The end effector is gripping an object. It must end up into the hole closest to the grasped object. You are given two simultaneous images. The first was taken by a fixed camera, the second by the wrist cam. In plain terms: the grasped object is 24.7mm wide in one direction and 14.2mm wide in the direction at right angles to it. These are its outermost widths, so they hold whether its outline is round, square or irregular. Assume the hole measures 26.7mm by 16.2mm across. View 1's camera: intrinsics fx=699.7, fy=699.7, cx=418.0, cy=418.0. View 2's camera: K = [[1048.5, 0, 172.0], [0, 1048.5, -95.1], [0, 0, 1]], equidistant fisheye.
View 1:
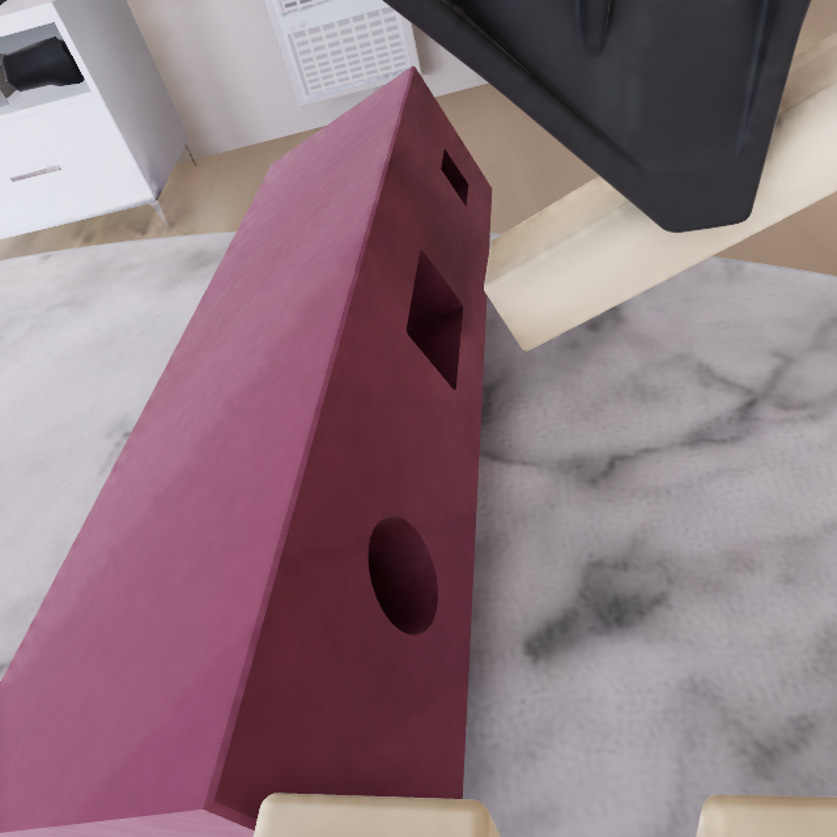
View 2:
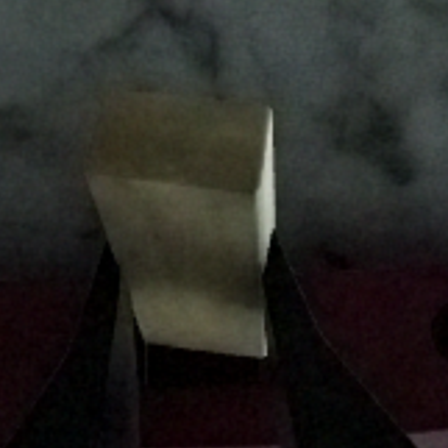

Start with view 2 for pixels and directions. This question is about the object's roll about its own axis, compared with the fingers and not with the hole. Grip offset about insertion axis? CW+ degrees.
+13°
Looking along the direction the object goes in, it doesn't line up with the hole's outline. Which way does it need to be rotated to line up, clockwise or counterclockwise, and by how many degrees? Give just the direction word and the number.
counterclockwise 12
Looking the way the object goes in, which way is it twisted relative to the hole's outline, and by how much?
Clockwise, 12°
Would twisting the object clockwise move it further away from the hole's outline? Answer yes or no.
Yes
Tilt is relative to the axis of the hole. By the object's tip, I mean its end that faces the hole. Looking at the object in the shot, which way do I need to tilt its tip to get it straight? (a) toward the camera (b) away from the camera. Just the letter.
a
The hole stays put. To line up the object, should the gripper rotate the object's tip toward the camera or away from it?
Rotate the tip 2° toward the camera.
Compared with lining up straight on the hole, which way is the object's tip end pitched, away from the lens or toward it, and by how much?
Away from the lens, 2°
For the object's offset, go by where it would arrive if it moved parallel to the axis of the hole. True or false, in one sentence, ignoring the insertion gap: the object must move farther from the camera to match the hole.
False, it must not move farther from the camera.
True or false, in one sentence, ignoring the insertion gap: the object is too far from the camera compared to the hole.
True, it is too far from the camera.
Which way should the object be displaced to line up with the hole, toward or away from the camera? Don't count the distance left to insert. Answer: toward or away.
toward
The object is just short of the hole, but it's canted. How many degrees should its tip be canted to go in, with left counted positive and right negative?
+5°
